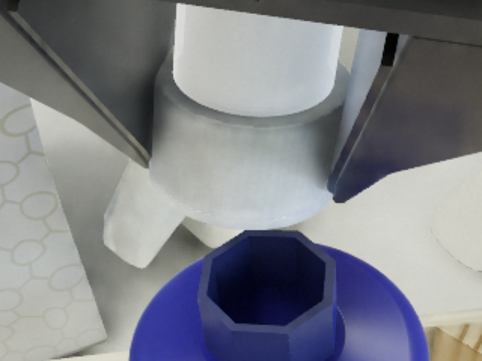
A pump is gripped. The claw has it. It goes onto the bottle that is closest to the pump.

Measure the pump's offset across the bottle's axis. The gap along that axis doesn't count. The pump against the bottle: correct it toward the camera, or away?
toward the camera
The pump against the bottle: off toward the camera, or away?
away
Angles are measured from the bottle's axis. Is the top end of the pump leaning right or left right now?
Right
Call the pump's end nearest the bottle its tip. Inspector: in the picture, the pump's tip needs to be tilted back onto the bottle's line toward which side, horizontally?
Right
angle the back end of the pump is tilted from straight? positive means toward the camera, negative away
-9.0°
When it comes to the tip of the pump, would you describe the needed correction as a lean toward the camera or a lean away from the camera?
Away
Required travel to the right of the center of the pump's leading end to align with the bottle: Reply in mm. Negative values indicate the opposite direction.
1.9
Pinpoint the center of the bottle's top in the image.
(265, 279)
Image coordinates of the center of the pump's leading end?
(241, 173)
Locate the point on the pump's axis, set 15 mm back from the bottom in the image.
(251, 85)
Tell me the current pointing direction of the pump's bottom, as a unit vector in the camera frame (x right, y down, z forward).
[0.02, 0.77, 0.64]
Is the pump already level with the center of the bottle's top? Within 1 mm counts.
no
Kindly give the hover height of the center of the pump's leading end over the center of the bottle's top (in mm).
17.1
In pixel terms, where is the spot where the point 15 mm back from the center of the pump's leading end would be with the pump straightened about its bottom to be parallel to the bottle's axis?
(233, 96)
